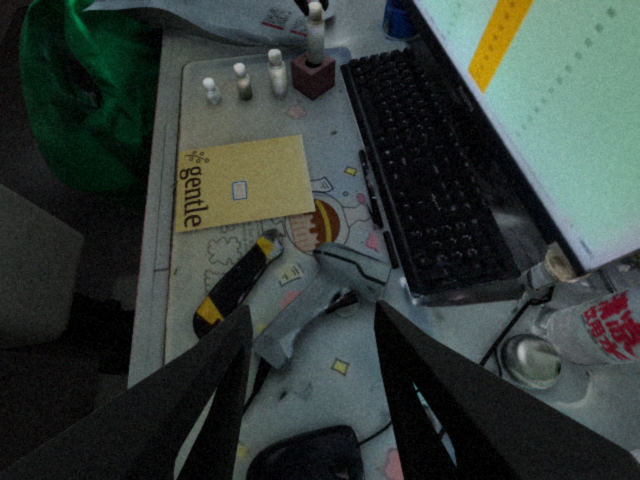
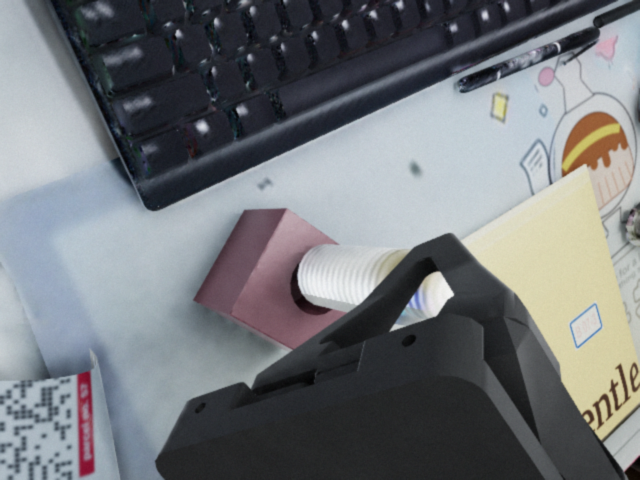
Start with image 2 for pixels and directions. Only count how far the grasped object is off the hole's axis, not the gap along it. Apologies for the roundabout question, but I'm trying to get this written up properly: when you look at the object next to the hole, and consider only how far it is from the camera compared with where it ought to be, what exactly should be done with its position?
Move it farther from the camera
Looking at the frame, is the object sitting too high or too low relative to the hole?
Too high
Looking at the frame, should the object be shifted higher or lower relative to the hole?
Lower
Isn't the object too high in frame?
Yes
